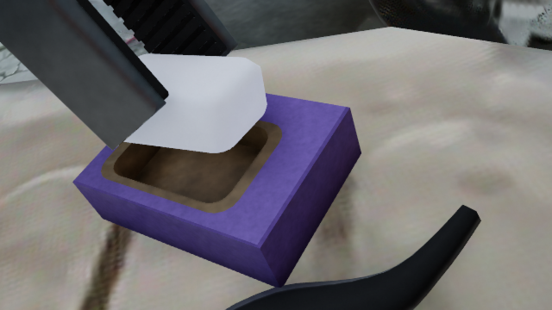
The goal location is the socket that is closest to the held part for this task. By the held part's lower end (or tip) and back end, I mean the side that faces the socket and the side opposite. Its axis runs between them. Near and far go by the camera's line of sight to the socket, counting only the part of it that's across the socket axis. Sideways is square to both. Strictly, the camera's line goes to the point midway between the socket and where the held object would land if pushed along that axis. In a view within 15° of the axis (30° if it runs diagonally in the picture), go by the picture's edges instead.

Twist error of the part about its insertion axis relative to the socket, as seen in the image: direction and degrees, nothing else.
counterclockwise 9°
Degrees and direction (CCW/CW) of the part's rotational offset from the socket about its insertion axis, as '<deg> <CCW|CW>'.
9 CCW
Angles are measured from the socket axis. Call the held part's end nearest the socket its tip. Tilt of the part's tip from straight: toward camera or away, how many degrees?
Toward, 10°
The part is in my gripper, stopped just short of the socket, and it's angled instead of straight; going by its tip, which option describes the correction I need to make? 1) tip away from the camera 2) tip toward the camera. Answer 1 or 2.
1
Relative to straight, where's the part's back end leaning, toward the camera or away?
It's leaning away from the camera.
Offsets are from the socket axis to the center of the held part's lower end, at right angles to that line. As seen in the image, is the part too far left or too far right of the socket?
Too far right
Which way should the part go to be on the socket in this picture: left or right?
left
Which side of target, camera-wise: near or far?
Far.
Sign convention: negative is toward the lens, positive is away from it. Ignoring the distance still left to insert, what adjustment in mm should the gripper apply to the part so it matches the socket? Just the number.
-2.3
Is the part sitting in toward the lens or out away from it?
out
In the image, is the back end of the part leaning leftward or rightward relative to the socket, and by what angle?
Rightward, 13°
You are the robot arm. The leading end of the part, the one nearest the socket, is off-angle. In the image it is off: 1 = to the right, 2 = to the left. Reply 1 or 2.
2
